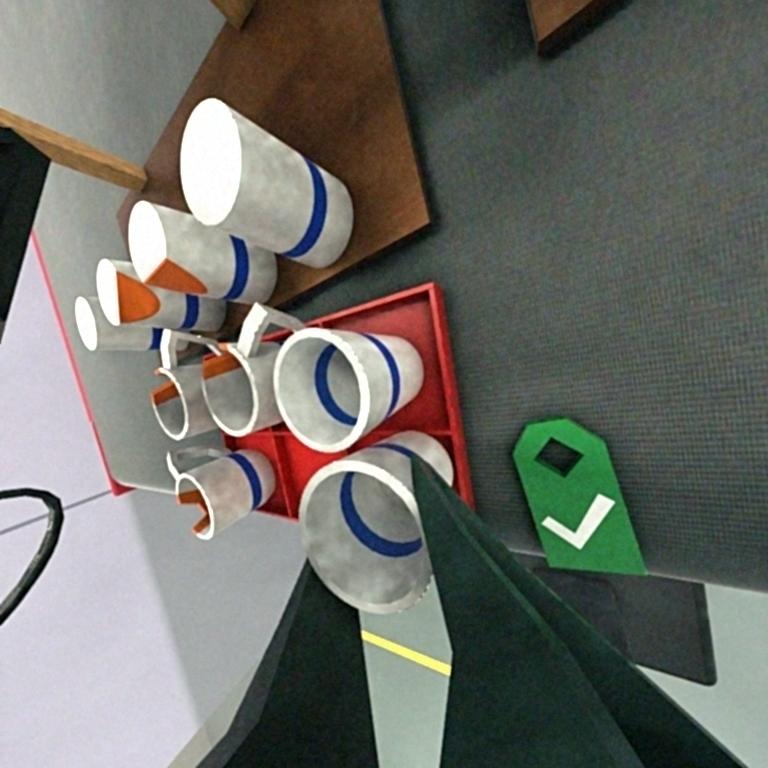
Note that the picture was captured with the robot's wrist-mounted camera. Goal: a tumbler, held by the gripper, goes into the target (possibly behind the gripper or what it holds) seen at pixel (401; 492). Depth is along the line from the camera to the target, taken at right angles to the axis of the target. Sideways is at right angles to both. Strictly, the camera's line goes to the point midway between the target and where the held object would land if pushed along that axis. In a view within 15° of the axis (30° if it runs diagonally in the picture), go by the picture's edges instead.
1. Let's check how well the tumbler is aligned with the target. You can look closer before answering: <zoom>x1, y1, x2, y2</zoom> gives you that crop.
<zoom>230, 260, 630, 660</zoom>
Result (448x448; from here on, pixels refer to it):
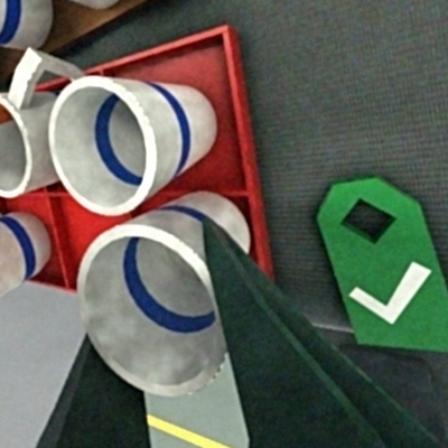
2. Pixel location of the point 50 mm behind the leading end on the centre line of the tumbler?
(165, 283)
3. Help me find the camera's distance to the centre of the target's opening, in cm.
17.6 cm
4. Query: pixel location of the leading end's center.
(206, 233)
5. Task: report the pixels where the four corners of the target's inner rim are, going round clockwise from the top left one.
(127, 195), (248, 195), (270, 337), (149, 308)
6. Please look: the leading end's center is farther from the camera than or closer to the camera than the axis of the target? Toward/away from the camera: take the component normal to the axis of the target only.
Closer
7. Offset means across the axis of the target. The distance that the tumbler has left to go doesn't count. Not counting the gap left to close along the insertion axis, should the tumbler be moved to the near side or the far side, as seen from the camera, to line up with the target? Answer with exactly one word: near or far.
far
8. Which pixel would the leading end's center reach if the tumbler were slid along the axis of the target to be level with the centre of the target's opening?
(210, 229)
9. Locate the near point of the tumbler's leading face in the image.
(231, 202)
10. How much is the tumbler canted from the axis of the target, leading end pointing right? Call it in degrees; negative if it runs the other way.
-1
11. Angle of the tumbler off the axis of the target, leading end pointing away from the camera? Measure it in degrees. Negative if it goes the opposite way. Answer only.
10
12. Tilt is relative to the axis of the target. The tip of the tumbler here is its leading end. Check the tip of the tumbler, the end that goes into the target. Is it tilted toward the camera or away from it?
Away from it
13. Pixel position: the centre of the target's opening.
(191, 260)
